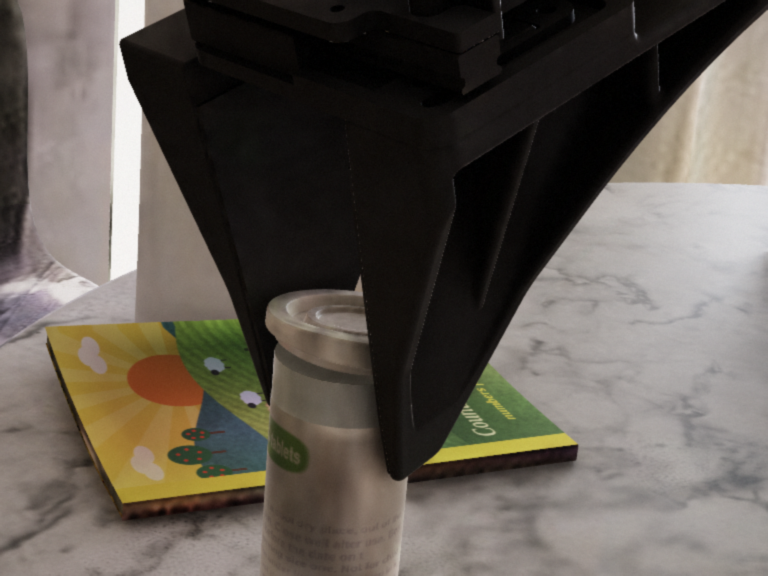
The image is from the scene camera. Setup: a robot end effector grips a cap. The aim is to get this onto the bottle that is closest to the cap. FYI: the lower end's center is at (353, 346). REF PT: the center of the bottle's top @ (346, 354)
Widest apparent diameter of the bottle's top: 145 px
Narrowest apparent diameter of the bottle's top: 56 px
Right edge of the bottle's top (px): (419, 360)
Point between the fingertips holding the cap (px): (348, 425)
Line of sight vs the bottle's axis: 67°
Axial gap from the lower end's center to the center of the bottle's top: 1 mm
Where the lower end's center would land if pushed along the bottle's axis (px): (352, 351)
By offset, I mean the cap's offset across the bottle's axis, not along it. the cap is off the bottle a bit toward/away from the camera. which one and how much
away, 2 mm
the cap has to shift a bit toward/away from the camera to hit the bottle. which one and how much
toward, 2 mm
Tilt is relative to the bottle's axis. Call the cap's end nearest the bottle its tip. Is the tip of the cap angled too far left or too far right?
Too far left
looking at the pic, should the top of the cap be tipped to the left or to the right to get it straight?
left
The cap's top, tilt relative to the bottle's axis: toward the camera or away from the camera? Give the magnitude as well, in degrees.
Away, 1°
